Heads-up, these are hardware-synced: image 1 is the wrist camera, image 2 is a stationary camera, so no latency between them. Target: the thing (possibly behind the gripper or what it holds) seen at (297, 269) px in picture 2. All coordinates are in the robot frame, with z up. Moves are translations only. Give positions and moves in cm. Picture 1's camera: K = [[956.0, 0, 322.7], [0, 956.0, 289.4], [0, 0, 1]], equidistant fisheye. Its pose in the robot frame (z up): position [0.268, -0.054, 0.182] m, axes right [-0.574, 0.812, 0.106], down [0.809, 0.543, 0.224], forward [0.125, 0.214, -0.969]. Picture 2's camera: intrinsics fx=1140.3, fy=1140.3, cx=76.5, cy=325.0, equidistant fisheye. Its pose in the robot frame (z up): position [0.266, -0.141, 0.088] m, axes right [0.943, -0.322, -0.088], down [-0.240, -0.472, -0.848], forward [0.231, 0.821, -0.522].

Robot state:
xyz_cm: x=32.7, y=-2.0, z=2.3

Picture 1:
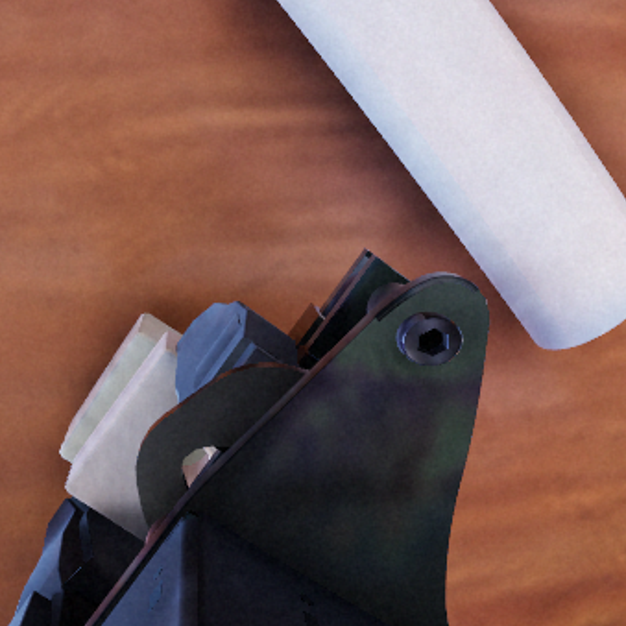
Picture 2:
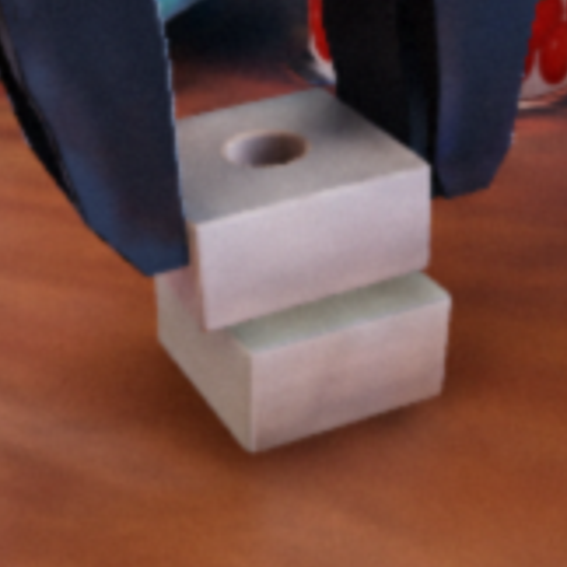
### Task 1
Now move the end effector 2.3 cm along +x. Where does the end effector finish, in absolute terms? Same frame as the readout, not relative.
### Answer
x=35.0, y=-2.0, z=2.3
